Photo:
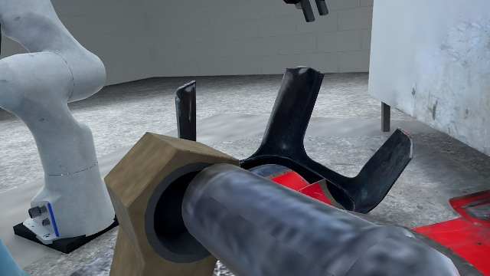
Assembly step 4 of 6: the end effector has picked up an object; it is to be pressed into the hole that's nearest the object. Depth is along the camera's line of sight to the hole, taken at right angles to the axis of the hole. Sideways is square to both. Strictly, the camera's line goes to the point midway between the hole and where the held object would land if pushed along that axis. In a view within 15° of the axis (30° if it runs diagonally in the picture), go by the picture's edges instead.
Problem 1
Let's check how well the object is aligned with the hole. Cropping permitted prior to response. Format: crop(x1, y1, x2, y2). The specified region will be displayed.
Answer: crop(90, 6, 360, 276)
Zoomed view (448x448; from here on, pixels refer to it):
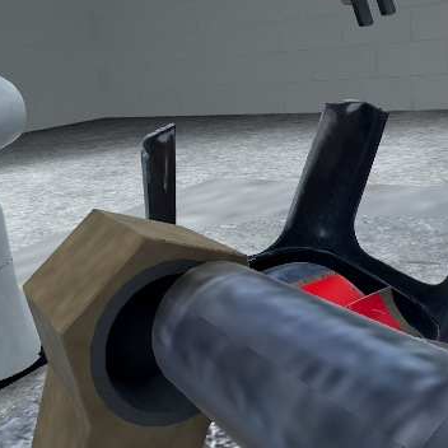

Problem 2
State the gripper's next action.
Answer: Tilt the object's rear end 2.4° farther from the camera, pivoting on its leading end. Shift the object 8.0 mm down in the image and 4.9 mm closer to the camera. Then guide it straight in.
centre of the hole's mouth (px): (174, 344)
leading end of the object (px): (214, 327)
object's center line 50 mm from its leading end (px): (362, 420)
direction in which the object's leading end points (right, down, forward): [-0.51, -0.14, 0.85]
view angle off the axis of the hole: 32.6°
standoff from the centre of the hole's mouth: 1.2 mm
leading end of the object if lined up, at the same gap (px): (177, 345)
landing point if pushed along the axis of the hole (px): (212, 325)
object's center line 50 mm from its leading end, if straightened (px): (366, 431)
